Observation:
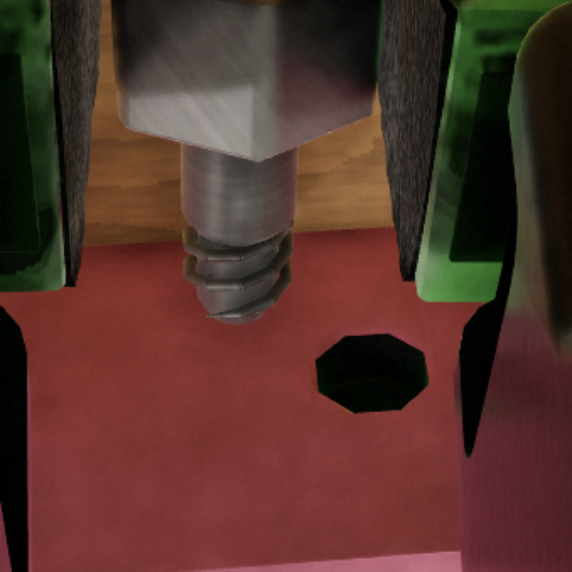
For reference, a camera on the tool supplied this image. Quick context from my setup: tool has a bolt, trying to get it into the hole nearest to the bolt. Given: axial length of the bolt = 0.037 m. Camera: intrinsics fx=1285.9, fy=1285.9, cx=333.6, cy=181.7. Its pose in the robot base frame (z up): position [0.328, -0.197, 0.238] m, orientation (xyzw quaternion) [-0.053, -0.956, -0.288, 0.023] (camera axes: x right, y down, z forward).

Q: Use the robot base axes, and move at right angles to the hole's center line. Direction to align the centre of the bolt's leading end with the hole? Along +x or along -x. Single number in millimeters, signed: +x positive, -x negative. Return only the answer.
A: -13
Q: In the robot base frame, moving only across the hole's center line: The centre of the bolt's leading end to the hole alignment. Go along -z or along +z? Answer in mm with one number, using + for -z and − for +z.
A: 7
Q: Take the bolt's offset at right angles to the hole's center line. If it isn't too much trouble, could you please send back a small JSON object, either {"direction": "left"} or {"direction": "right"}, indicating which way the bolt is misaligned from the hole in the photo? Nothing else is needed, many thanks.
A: {"direction": "left"}
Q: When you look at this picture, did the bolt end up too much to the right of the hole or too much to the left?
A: left
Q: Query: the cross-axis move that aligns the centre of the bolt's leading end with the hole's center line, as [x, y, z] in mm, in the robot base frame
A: [-13.0, 0.6, -6.9]
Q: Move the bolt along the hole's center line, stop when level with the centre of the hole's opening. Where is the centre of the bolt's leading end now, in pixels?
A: (247, 424)
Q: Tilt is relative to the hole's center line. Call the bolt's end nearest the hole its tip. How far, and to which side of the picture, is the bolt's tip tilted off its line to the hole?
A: 4.8° to the left
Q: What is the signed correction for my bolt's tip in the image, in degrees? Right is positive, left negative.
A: 4.8°
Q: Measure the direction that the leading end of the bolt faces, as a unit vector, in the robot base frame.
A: [0.15, 0.99, -0.03]
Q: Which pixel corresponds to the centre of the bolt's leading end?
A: (236, 307)
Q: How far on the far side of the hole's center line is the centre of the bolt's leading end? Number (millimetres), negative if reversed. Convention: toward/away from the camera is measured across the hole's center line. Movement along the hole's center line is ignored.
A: -7
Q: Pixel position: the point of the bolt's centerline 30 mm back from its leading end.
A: (242, 13)
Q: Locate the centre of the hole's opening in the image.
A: (371, 366)
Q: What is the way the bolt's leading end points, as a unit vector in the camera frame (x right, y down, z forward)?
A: [-0.06, 0.82, 0.57]
